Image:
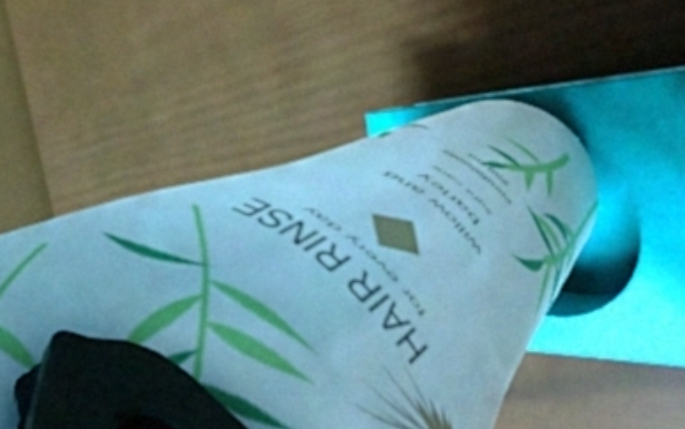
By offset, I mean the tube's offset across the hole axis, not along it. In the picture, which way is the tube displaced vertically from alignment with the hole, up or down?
Up
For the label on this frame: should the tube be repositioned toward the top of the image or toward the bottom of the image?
Bottom
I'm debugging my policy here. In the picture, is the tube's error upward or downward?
Upward
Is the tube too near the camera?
No
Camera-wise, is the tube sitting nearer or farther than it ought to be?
farther
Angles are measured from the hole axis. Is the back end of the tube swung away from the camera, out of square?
No
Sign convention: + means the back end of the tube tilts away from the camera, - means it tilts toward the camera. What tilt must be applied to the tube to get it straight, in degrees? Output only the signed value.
+9
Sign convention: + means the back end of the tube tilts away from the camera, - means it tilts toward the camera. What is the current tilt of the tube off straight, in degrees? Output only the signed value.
-9
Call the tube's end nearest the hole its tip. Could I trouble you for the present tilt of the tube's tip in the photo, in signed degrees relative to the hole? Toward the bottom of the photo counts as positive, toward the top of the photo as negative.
-6°
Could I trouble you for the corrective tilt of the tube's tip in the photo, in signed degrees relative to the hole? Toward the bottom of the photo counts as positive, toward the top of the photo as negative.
+6°
